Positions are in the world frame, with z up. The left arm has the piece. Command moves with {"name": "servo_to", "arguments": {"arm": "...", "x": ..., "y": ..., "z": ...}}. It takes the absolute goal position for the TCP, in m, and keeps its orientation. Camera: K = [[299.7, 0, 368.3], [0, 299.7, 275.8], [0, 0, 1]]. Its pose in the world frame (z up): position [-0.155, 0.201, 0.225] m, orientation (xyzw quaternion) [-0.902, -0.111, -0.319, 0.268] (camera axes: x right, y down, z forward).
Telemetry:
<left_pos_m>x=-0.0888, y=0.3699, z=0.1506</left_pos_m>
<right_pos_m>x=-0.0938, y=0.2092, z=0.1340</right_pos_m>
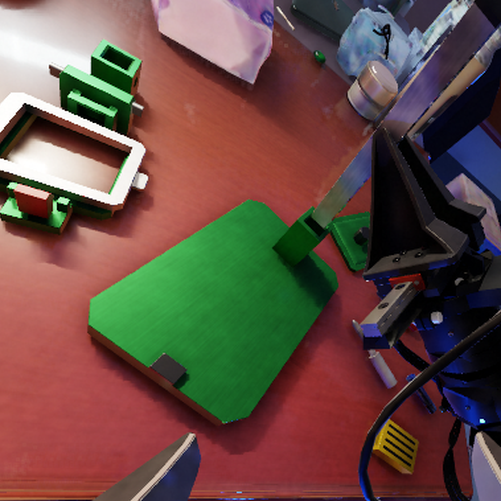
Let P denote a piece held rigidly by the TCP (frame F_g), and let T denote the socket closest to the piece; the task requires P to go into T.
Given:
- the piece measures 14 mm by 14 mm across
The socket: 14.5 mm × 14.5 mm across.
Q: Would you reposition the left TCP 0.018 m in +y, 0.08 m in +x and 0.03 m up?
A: {"name": "servo_to", "arguments": {"arm": "left", "x": -0.0088, "y": 0.3879, "z": 0.1806}}
